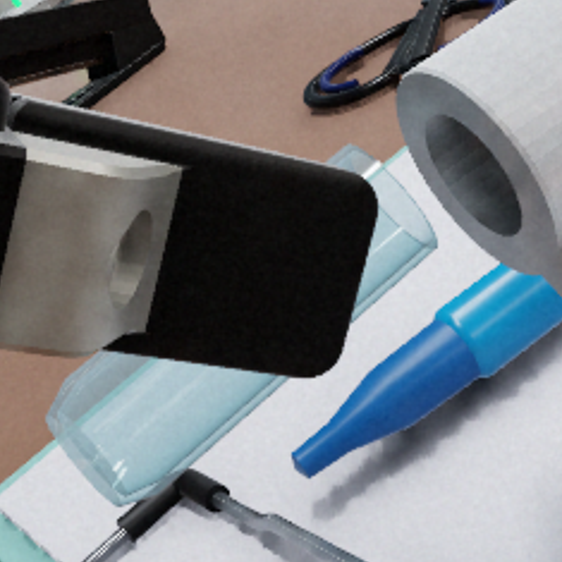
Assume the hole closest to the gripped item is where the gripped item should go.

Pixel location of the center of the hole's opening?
(471, 175)
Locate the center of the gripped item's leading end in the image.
(390, 197)
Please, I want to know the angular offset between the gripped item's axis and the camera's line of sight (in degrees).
77°
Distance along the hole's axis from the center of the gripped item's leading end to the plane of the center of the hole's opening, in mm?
9.9 mm
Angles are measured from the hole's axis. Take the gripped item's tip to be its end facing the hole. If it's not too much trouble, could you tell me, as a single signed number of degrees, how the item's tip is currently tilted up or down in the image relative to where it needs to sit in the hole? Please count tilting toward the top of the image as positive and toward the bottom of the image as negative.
+6°
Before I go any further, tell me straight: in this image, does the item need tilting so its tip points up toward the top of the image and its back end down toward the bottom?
No
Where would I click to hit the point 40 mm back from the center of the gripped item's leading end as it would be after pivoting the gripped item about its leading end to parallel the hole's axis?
(94, 400)
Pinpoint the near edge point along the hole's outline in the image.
(497, 159)
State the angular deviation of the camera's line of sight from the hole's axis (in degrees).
68°
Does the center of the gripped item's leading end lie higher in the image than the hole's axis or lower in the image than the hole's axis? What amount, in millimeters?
higher, 3.3 mm
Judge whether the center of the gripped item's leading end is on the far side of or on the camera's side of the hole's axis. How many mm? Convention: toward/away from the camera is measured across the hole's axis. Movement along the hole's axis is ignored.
camera's side, 0.9 mm
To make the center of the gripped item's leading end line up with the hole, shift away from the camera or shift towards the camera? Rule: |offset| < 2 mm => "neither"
neither
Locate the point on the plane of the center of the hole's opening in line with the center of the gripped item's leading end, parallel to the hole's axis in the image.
(457, 151)
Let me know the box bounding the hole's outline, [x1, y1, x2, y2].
[424, 114, 521, 236]
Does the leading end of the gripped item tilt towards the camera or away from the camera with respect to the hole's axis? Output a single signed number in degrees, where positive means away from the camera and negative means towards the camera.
-5
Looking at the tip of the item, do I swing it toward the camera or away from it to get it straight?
Away
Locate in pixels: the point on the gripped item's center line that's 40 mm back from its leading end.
(119, 430)
